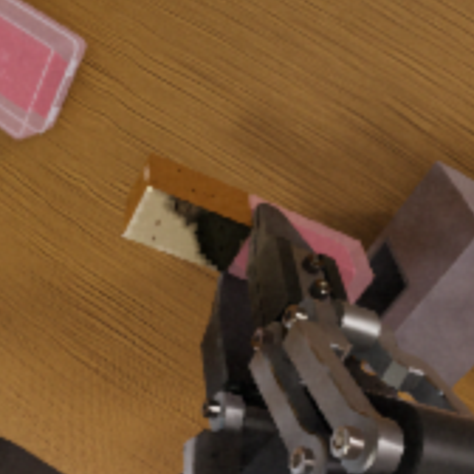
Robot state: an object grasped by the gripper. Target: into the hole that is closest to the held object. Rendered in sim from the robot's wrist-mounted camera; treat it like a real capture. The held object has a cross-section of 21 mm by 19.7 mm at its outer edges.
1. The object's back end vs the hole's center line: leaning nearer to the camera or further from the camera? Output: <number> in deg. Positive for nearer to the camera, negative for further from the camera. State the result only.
-1
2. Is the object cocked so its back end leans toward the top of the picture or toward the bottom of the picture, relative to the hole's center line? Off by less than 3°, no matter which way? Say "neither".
neither
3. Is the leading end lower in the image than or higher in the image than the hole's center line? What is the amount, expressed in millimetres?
lower, 0.3 mm
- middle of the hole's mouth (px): (375, 287)
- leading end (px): (352, 279)
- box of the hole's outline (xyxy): [349, 241, 406, 334]
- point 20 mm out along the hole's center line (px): (329, 269)
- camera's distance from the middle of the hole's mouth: 22.9 cm
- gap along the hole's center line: 9.4 mm
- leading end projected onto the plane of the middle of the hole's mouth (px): (373, 287)
